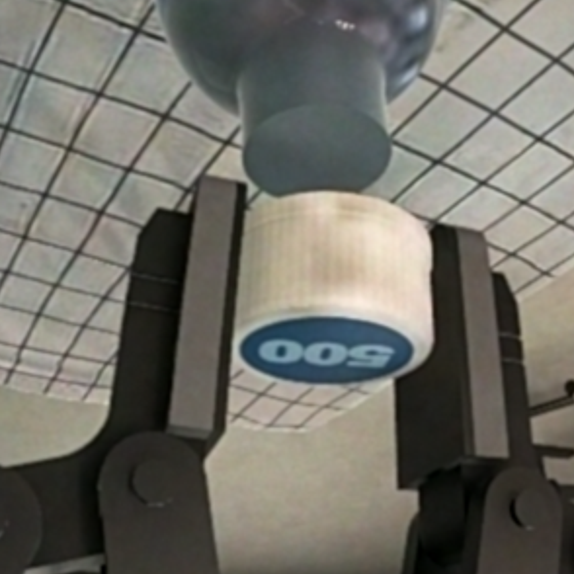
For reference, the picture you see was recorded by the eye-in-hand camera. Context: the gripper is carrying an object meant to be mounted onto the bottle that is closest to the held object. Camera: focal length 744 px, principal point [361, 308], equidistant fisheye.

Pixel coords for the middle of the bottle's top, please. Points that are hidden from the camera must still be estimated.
[317, 157]
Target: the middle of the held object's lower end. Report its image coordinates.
[327, 250]
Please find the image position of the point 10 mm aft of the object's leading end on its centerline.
[326, 309]
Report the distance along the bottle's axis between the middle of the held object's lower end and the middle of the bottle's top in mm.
18.6 mm
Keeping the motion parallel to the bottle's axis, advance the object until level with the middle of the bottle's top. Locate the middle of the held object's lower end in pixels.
[319, 158]
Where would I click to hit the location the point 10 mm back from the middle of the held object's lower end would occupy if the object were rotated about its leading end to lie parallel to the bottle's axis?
[333, 307]
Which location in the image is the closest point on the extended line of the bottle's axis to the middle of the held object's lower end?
[325, 249]
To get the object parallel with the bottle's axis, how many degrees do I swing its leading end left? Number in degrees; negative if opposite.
5
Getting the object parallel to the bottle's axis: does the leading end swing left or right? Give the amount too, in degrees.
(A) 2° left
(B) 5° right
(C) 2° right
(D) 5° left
D
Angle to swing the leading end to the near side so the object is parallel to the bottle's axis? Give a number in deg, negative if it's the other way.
-3
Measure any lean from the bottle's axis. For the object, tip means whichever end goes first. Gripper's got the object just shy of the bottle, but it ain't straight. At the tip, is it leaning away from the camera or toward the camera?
Toward
